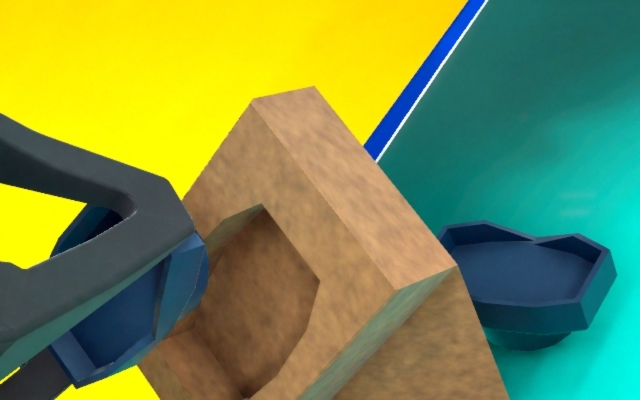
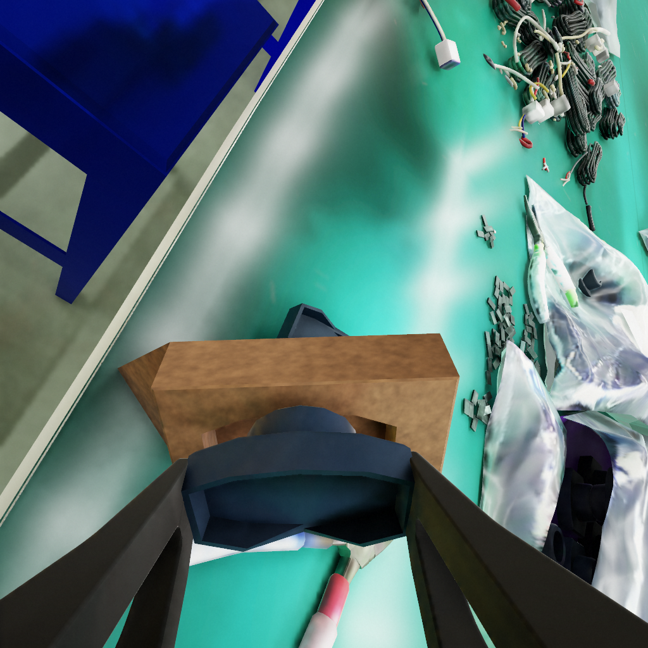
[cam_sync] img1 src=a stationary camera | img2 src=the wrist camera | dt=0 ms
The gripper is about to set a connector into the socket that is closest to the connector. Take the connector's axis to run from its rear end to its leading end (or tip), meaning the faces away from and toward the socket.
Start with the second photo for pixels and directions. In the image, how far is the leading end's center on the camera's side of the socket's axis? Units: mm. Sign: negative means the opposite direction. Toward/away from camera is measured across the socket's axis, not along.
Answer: 17
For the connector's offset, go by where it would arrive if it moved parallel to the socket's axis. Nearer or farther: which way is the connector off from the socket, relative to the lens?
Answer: Nearer
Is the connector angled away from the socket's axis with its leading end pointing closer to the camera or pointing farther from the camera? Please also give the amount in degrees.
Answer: Closer, 1 degree
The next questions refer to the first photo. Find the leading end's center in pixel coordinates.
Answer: x=172, y=264
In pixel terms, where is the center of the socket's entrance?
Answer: x=231, y=314
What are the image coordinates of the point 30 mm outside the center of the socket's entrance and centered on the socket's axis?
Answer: x=136, y=350
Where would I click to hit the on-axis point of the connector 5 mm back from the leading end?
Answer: x=157, y=270
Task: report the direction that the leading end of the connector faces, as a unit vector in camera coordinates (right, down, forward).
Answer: [0.63, -0.22, 0.75]
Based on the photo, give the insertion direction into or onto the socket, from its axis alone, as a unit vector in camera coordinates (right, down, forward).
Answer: [0.64, -0.20, 0.75]
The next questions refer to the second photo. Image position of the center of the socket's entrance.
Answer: x=301, y=457
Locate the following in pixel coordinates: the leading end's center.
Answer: x=301, y=434
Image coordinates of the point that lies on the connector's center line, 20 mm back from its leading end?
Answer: x=301, y=500
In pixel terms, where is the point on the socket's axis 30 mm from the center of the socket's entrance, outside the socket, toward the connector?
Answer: x=301, y=554
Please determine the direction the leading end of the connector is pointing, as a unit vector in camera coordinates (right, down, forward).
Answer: [-0.03, -0.56, 0.83]
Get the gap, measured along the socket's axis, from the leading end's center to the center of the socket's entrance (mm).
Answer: 7 mm
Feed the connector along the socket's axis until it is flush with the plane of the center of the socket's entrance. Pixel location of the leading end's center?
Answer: x=301, y=416
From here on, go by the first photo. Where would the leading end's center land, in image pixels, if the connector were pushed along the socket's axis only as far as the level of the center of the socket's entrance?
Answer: x=193, y=257
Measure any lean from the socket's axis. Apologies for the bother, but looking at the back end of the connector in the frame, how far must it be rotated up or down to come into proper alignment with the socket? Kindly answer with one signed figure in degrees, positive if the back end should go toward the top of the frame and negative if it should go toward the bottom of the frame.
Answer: +2°
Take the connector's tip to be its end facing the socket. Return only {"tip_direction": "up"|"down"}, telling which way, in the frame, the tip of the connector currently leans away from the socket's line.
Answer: {"tip_direction": "up"}
